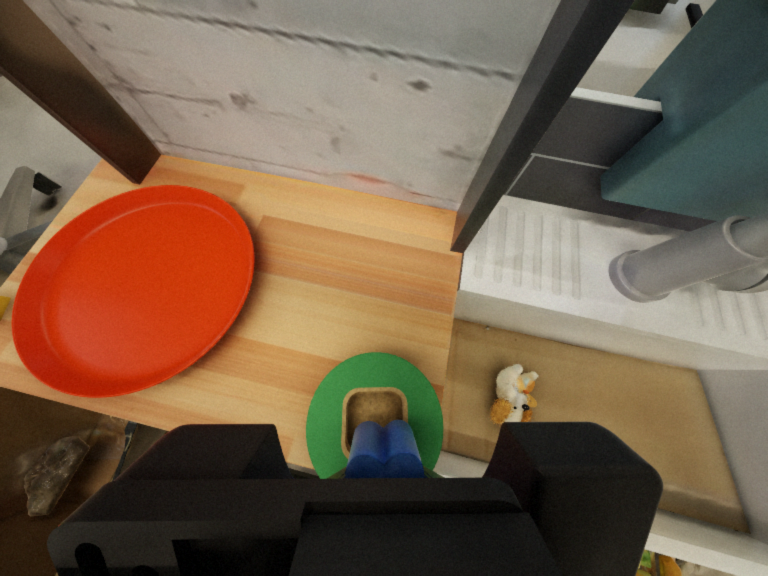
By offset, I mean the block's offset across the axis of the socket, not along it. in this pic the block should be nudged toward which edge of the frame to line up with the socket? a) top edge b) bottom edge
a
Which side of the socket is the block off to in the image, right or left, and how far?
Right, 5.5 mm
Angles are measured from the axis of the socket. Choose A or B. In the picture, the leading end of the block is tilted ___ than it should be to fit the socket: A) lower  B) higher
B
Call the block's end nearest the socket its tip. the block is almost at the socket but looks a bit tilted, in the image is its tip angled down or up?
its tip is angled up.
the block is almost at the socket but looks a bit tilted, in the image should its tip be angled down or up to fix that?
its tip should be angled down.
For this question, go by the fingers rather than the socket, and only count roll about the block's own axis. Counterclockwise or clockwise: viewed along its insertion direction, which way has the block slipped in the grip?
It has slipped counterclockwise in the grip.
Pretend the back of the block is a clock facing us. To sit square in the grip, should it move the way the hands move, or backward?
It should move the way the hands move, 1.5°.
